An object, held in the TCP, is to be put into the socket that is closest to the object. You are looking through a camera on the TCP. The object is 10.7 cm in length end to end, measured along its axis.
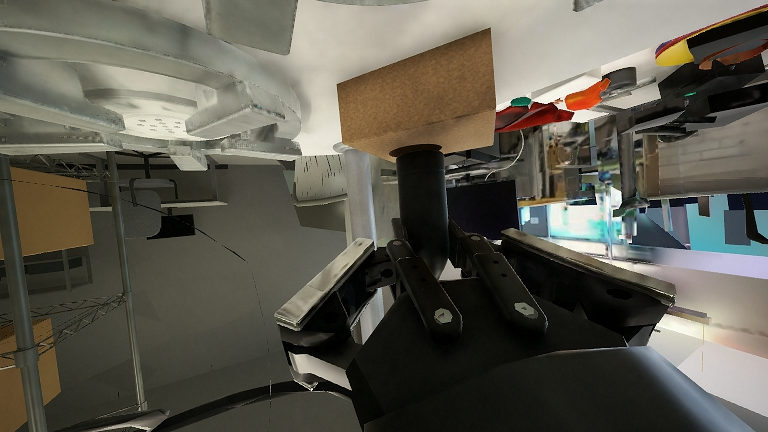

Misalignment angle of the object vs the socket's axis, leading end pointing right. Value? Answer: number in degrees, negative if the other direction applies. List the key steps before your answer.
Leading end at (419, 155)
50 mm back along its center line: (424, 230)
If it were straight, that would be at (425, 229)
The difference has a component of 1.5 px left
At about 1.51 px/mm, that's 1.5 / 1.51 = 1.0 mm
Its rear end leans asin(1.0 / 50) = 1° that way, so its leading end points right
Answer: 1

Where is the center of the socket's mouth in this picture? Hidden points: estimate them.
(414, 151)

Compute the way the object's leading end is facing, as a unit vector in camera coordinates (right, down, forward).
[-0.07, -1.00, -0.02]

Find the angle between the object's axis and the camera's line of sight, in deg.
77

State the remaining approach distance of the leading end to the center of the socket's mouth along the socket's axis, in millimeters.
2.2 mm

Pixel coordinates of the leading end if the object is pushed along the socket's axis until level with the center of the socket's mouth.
(419, 152)
